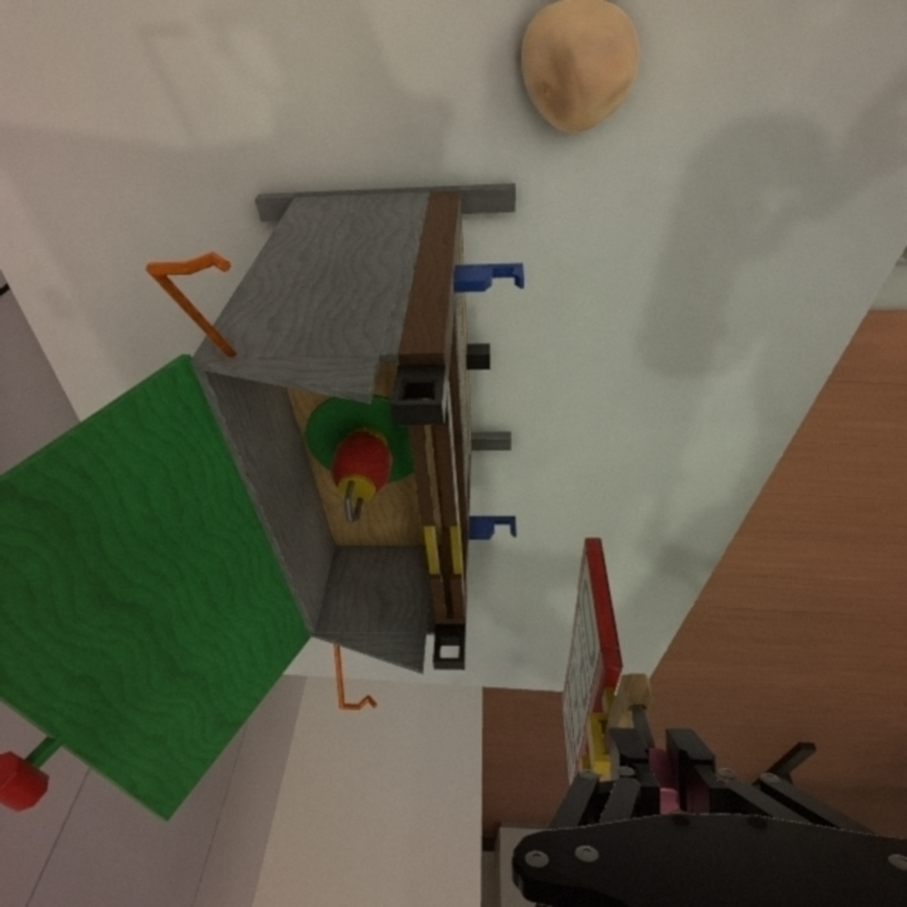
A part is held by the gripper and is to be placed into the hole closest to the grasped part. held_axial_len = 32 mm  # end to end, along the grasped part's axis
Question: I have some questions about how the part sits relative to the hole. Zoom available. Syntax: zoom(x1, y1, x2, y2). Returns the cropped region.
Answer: zoom(560, 690, 710, 840)
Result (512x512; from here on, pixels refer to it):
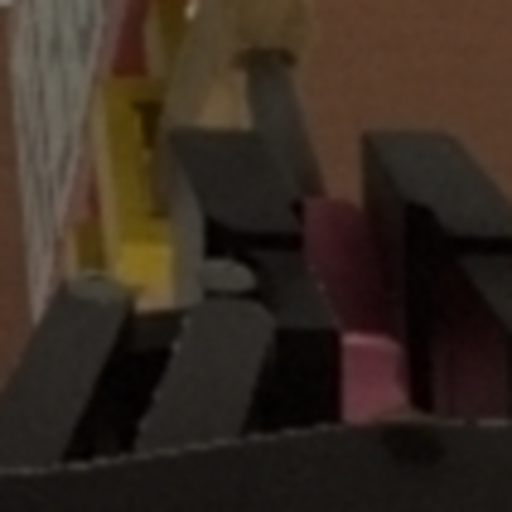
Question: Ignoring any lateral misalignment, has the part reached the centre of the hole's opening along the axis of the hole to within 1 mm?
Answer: yes
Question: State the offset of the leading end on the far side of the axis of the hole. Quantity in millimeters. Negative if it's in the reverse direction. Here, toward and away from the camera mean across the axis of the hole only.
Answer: -3.6
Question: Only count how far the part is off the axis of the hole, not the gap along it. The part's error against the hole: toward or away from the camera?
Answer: Toward
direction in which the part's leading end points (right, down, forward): [0.05, -0.50, 0.86]
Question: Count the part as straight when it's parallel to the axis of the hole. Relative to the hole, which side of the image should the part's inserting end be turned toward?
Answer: Right
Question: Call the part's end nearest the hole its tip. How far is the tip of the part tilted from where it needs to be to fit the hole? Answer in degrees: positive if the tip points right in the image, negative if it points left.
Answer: -4°
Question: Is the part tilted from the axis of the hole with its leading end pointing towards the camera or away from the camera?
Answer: away
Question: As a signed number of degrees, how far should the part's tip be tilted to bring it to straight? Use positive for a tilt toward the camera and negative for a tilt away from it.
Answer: +13°
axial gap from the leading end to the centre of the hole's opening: 0.8 mm
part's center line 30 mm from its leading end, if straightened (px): [323, 394]
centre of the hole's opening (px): [262, 60]
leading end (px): [261, 53]
